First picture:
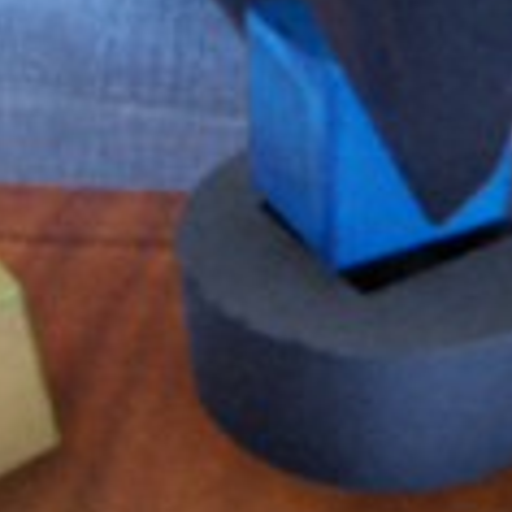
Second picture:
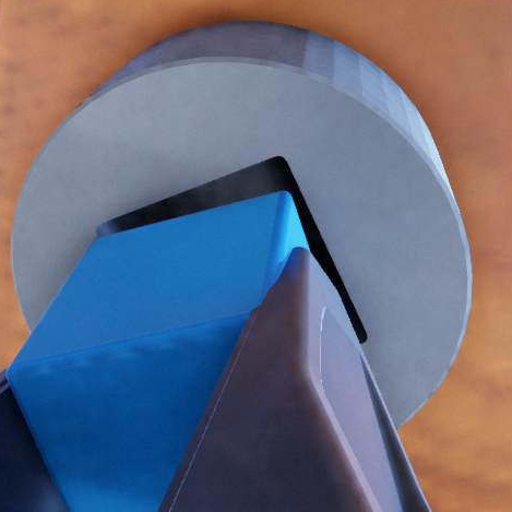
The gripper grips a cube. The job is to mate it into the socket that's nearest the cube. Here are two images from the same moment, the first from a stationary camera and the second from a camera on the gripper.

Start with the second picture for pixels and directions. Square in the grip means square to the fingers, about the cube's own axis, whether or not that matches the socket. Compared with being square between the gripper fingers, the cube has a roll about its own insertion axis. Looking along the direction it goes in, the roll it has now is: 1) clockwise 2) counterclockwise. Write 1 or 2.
1
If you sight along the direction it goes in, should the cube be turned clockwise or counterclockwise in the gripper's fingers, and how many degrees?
Counterclockwise, 5 degrees
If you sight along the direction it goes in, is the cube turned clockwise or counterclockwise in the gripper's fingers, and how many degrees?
Clockwise, 5 degrees
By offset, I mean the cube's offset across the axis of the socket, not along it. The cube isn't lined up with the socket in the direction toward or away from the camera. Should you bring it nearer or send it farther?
Nearer
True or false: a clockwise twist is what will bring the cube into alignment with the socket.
False
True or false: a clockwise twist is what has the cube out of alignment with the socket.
True
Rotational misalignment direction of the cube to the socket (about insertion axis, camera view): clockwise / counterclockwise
clockwise
